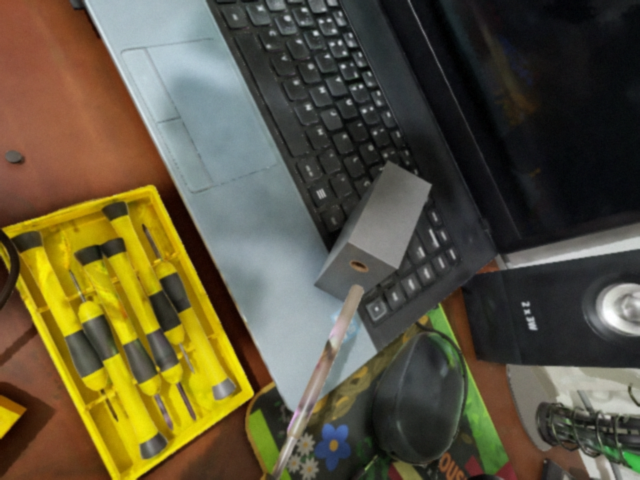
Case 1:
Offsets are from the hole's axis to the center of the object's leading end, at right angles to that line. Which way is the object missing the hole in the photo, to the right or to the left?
It's missing it to the right.

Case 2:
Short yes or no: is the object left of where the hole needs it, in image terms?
No

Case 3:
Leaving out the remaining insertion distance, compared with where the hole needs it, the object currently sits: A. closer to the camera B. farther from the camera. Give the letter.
A
